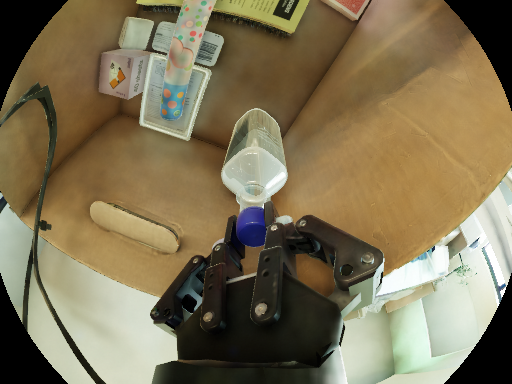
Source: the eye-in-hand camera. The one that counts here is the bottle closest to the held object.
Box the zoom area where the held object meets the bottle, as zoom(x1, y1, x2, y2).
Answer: zoom(220, 160, 320, 260)
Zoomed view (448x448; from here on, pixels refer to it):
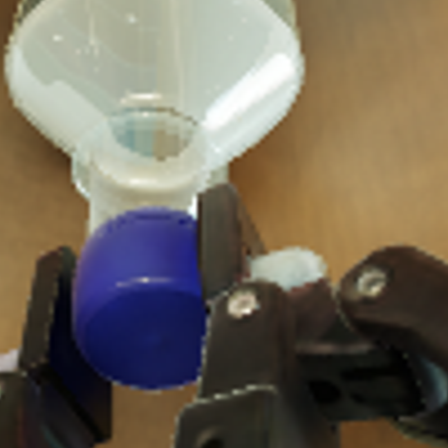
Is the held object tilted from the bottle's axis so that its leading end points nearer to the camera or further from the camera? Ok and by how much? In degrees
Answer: further, 13 deg
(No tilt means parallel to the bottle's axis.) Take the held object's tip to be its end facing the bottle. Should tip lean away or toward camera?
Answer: toward
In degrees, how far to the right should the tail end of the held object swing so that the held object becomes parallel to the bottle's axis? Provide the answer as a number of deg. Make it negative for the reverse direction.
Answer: -3
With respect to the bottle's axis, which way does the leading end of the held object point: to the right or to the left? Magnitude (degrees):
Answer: left, 3 deg
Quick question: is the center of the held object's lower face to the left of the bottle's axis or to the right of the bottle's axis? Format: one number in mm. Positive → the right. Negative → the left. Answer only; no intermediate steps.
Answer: 1.7
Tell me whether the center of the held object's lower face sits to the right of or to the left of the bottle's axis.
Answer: right
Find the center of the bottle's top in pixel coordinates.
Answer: (145, 237)
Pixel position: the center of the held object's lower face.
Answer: (152, 262)
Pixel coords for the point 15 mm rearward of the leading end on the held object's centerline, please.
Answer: (155, 315)
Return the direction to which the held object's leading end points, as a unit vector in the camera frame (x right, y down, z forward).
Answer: [-0.04, -0.53, 0.85]
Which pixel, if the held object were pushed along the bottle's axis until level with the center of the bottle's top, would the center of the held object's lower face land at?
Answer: (153, 238)
